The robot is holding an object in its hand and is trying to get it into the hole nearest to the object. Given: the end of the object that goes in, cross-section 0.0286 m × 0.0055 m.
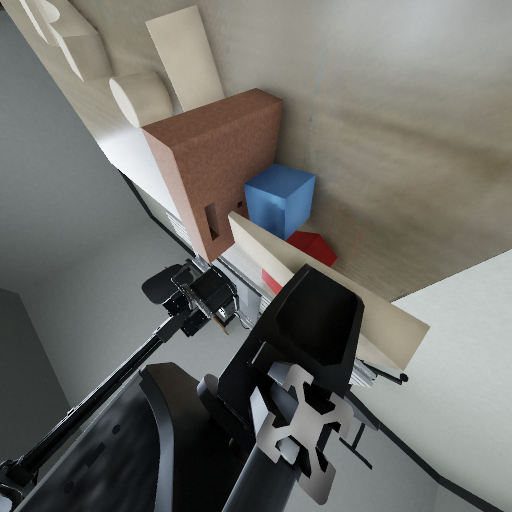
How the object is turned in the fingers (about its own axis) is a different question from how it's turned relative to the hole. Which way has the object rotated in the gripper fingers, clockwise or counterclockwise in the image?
Counterclockwise
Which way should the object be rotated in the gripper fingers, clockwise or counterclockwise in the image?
Clockwise
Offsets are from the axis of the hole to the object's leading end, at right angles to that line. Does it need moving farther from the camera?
No.
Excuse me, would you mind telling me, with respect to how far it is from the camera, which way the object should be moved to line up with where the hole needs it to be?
Nearer the camera
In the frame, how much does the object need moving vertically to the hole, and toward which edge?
5.3 mm, toward the bottom edge
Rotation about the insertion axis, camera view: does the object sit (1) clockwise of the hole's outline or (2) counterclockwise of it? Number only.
2
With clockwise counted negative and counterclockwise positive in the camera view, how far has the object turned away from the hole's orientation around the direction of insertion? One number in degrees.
+8°
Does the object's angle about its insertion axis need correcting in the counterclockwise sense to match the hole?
No.
